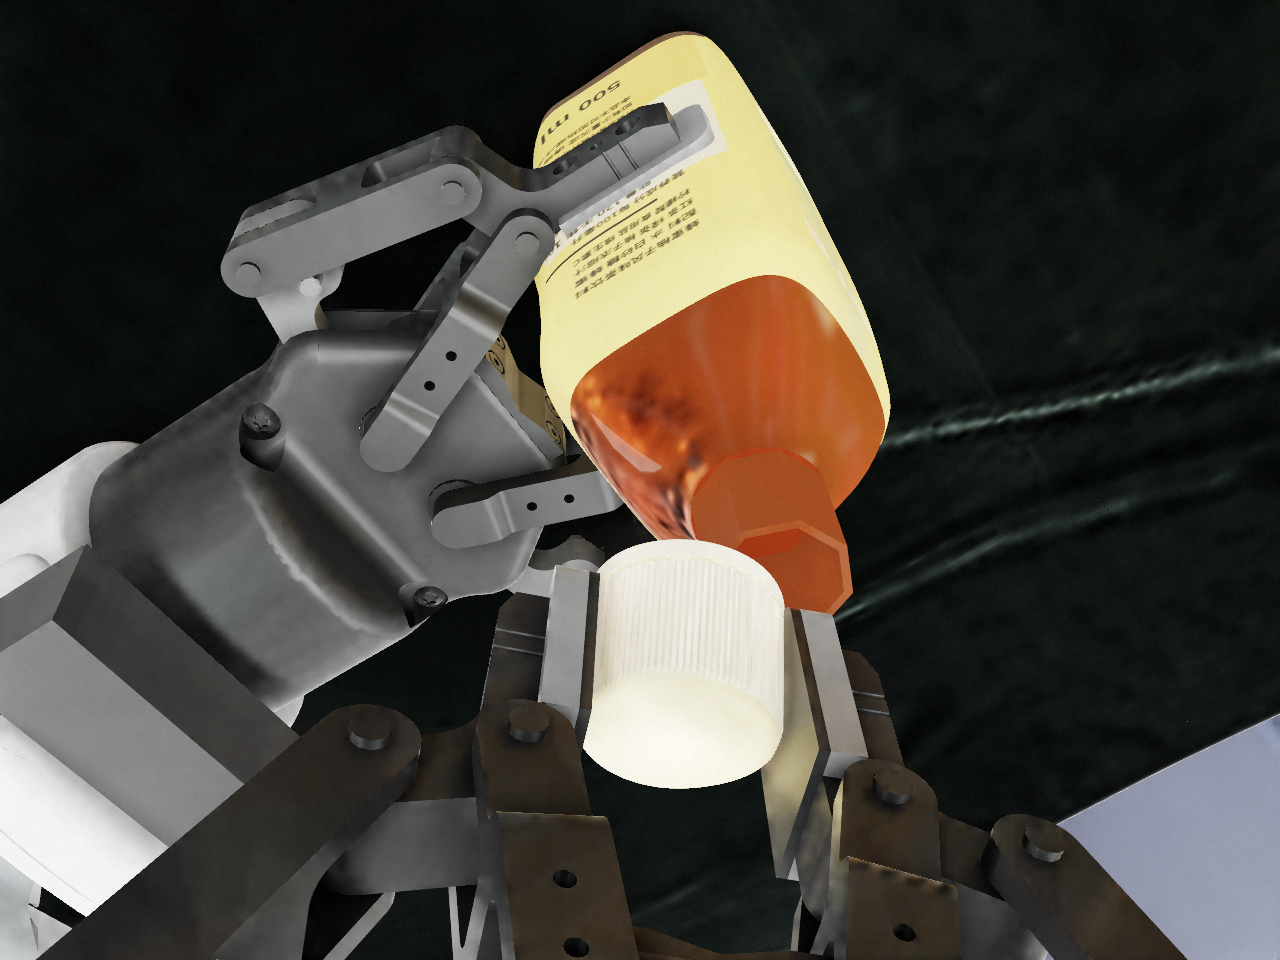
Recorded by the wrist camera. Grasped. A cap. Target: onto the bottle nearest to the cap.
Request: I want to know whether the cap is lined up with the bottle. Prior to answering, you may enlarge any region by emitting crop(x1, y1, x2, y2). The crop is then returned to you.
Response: crop(440, 330, 1030, 920)
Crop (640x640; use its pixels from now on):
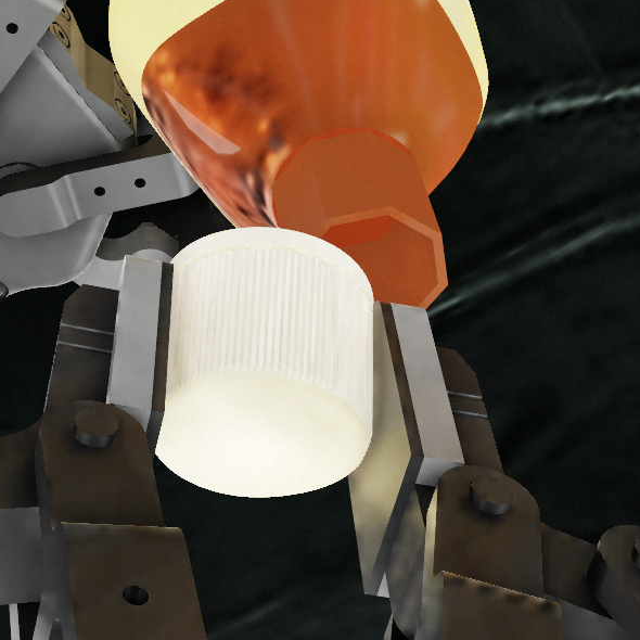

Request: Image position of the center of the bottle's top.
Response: (368, 275)

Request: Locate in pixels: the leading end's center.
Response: (267, 294)

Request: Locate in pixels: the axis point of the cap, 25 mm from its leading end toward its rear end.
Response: (259, 440)

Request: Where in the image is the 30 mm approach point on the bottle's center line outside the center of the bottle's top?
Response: (407, 413)

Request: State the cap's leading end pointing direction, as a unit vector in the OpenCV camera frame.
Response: [0.07, -0.71, 0.70]

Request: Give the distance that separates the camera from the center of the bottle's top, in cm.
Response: 22.6 cm

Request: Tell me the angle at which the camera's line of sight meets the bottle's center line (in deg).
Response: 38°

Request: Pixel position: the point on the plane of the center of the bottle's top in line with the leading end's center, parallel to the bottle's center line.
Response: (263, 275)

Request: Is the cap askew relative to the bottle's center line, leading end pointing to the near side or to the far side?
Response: Near side

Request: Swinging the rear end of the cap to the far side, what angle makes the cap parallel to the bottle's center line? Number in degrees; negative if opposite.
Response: -11

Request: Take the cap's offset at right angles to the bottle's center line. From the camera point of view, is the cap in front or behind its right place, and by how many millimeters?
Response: In front, 4.5 mm

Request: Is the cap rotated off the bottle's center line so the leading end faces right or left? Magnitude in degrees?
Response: Right, 11°

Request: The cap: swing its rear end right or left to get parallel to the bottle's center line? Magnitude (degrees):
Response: Right, 11°
